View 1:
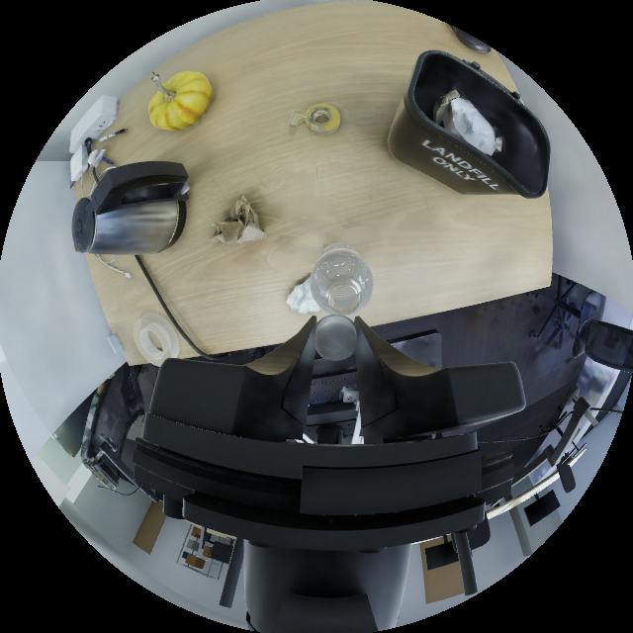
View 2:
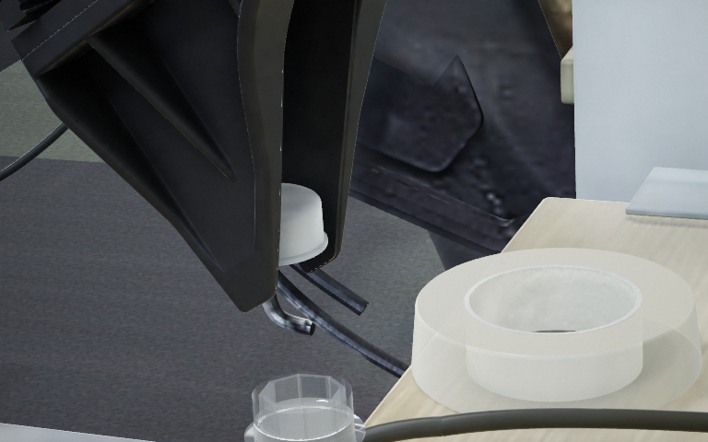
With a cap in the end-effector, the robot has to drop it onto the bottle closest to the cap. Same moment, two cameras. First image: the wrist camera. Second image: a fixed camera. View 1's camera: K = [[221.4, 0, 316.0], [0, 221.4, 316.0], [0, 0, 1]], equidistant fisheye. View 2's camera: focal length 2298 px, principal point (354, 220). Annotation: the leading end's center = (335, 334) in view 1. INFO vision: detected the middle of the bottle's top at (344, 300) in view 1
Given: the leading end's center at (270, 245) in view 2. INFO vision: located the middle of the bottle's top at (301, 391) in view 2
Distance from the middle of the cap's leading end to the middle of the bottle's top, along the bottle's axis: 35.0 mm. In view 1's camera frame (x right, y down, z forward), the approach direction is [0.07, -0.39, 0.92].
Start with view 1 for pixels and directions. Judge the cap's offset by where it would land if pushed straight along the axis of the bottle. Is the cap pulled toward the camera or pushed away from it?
pushed
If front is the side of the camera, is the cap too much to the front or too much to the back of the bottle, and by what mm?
Too much to the back, 10.8 mm.
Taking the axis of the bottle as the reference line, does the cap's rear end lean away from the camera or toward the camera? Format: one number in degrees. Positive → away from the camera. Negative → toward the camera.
-1.1
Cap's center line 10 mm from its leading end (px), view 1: (335, 341)
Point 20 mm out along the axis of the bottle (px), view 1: (345, 309)
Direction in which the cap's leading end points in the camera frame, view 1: [0.07, -0.37, 0.93]
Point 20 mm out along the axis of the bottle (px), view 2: (296, 317)
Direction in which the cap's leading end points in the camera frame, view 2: [0.04, 0.93, 0.36]
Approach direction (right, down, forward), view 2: [0.05, 0.94, 0.35]
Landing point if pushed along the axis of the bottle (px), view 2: (279, 373)
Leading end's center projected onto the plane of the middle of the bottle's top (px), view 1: (335, 313)
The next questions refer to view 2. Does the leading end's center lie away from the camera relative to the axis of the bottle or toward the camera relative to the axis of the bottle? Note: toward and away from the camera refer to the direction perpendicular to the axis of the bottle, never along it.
Away
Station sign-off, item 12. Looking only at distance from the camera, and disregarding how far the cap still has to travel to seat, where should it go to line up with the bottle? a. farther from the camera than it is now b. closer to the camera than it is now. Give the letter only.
b
